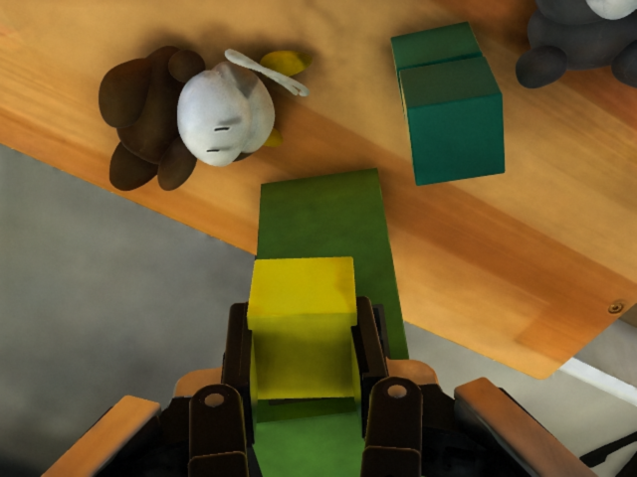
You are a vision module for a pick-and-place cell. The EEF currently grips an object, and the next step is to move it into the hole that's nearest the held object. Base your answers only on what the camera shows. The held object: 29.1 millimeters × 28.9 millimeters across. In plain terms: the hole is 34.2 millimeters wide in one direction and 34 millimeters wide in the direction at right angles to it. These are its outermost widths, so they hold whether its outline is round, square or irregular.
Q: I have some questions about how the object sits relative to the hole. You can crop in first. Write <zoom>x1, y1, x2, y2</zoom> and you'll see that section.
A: <zoom>110, 157, 430, 477</zoom>
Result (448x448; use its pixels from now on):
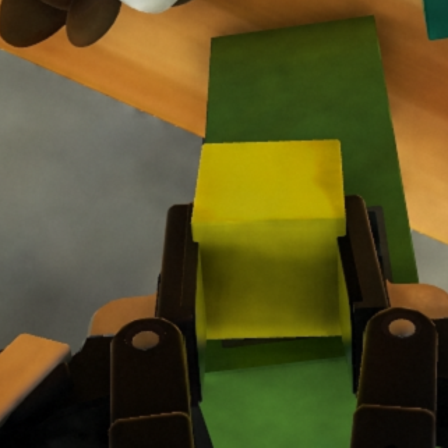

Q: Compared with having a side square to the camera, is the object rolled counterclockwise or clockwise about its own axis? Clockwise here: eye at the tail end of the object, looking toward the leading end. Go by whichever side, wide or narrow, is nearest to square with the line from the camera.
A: Clockwise

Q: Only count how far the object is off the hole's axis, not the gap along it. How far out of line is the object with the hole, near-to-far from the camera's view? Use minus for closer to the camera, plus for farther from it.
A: -9 mm

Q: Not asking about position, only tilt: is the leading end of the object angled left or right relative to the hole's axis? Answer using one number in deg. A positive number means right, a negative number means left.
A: -7

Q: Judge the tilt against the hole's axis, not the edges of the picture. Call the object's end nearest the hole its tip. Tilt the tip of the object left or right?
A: Right

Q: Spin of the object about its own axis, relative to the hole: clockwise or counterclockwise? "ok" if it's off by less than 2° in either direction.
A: ok

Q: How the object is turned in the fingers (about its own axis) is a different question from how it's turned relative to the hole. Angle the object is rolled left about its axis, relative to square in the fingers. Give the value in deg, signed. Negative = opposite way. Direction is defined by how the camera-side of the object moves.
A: 1

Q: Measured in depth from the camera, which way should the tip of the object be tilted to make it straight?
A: Away from the camera

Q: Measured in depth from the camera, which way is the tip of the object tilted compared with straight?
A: Toward the camera
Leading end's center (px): (276, 292)
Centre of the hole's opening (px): (306, 272)
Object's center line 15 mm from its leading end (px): (272, 235)
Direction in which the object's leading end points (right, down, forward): [0.04, 0.87, 0.50]
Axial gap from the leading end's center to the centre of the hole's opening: 5 mm
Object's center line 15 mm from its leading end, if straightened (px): (264, 243)
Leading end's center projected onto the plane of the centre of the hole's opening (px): (279, 308)
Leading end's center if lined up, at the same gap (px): (303, 257)
